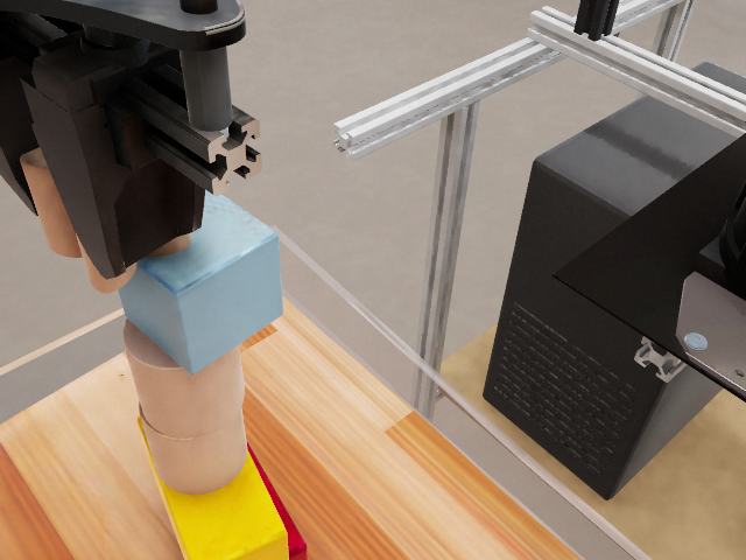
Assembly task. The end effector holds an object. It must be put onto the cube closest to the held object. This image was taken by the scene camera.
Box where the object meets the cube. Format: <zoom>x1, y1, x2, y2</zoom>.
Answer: <zoom>20, 50, 430, 460</zoom>
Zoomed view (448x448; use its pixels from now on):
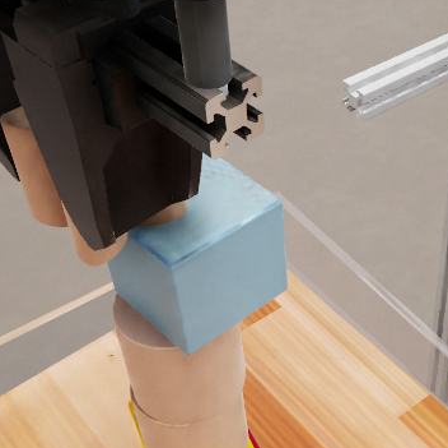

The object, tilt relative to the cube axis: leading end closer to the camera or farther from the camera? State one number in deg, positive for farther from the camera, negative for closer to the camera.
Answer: 1

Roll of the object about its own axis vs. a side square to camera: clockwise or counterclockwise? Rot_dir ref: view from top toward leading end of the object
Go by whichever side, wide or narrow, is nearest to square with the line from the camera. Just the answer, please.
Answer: Counterclockwise

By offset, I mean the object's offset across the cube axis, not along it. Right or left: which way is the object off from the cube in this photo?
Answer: It's off to the left.

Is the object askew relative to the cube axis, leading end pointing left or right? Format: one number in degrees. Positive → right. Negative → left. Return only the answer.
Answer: -1
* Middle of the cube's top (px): (186, 199)
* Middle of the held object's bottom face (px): (109, 209)
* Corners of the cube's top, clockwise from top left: (87, 200), (201, 141), (284, 199), (169, 269)
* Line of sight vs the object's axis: 50 degrees

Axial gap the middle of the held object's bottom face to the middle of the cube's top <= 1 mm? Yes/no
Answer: Yes
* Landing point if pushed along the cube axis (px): (110, 211)
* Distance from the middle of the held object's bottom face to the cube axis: 16.2 mm
